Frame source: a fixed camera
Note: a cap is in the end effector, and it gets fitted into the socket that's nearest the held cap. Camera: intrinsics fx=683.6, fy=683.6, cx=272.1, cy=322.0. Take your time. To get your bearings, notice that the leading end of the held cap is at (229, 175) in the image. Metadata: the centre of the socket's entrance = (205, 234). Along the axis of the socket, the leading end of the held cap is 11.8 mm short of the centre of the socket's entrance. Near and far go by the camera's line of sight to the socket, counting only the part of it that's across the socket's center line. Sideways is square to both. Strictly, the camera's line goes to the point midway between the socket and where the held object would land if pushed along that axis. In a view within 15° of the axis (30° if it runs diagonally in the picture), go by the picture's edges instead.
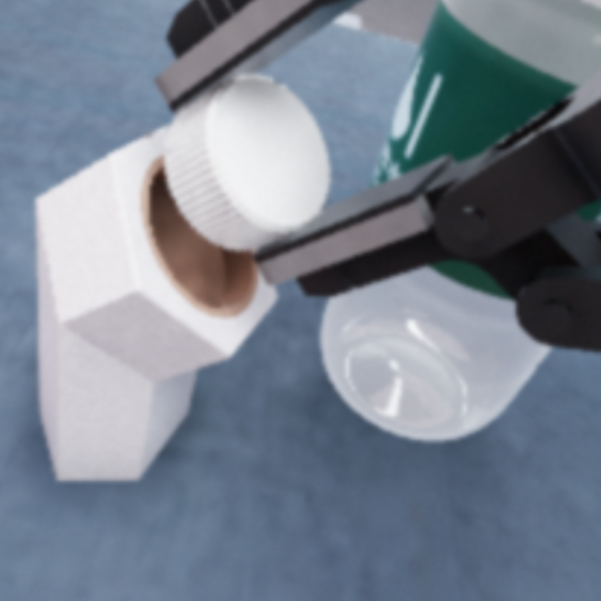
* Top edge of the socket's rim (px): (169, 162)
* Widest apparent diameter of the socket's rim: 158 px
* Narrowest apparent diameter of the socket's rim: 89 px
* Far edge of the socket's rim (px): (240, 215)
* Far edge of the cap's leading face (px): (278, 154)
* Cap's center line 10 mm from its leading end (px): (261, 159)
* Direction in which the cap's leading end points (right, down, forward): [-0.65, 0.15, 0.74]
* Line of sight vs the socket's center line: 55 deg
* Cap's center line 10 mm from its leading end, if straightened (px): (269, 155)
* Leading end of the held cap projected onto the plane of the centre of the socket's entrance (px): (186, 197)

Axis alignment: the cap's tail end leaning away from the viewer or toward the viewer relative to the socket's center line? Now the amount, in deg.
16 deg toward

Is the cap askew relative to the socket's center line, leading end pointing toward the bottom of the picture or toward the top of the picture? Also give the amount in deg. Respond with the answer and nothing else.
0 deg
